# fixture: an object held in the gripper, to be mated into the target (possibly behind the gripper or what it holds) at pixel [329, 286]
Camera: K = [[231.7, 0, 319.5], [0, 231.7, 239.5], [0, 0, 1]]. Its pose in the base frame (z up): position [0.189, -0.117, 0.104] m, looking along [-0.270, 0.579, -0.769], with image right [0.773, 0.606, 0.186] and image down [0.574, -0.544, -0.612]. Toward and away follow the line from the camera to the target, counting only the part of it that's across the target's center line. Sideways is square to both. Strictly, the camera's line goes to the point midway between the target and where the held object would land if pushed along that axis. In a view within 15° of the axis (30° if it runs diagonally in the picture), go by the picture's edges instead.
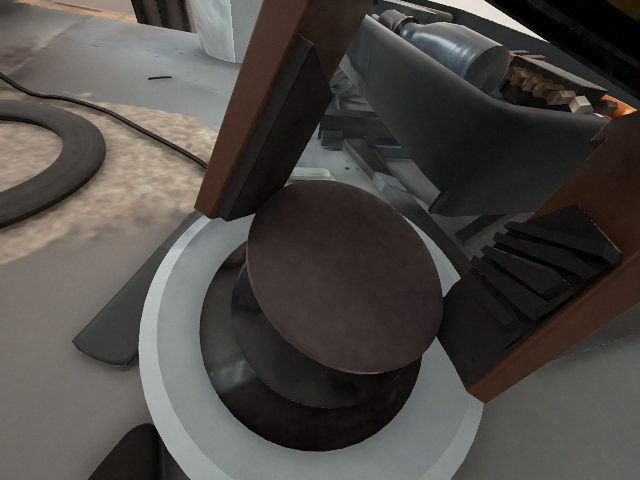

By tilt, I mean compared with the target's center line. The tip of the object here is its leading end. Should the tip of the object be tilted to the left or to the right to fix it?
The tip should be tilted to the right.

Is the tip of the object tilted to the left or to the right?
The tip is tilted to the left.

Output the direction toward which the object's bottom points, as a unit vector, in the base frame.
[-0.16, -0.08, -0.98]

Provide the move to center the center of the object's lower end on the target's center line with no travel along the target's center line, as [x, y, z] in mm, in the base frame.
[-1.7, -0.7, 0.0]

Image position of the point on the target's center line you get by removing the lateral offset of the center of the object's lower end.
(343, 258)

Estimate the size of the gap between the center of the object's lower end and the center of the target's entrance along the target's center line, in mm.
17.9 mm

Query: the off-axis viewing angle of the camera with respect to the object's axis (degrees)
42°

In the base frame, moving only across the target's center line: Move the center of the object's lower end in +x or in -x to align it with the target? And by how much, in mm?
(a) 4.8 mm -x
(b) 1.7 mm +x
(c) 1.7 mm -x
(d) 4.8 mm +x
c

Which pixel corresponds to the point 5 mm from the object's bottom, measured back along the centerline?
(357, 251)

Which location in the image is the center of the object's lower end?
(349, 260)

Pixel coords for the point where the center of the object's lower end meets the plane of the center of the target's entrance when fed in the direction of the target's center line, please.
(334, 288)

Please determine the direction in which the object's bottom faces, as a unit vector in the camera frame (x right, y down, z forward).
[-0.36, 0.55, 0.75]
